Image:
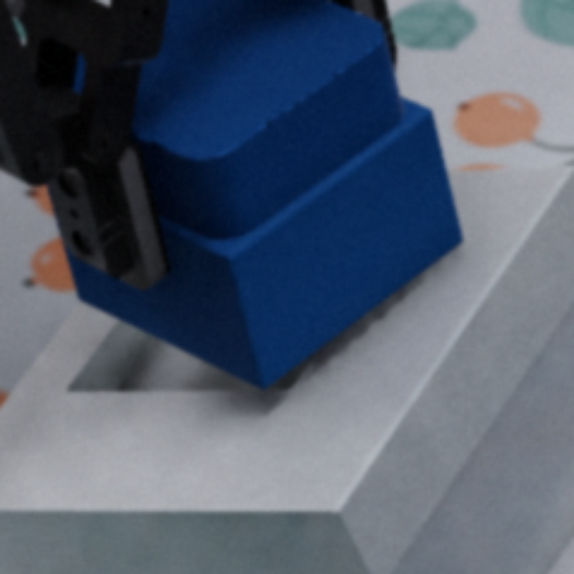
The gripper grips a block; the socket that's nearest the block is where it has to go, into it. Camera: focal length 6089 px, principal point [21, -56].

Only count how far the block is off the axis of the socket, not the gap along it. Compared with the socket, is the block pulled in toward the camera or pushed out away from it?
Pulled in
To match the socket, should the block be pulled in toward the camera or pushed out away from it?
Pushed out
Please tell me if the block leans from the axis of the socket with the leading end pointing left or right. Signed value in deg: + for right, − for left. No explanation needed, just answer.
-10
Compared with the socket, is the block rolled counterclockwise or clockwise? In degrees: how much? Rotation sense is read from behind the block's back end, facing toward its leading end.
18 deg clockwise
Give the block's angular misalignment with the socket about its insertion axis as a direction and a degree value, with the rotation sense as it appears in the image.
clockwise 18 deg
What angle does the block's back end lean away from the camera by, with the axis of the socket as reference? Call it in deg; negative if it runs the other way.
-6
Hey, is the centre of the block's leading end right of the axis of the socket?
yes
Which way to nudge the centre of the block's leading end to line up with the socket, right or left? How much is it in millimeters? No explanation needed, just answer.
8.3 mm left
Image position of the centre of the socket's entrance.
[242, 299]
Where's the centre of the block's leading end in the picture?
[270, 272]
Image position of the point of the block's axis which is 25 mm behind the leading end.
[247, 182]
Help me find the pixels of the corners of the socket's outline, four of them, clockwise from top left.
[197, 213], [421, 206], [291, 389], [64, 392]
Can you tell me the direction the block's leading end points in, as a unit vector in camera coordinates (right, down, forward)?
[0.23, 0.82, 0.52]
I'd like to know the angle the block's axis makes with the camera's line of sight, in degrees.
55
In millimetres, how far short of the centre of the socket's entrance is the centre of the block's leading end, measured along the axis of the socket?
9.1 mm
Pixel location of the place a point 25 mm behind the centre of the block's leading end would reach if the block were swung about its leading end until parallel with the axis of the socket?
[225, 184]
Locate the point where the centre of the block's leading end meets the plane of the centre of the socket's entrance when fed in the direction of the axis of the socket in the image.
[286, 303]
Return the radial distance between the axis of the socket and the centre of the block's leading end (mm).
13.7
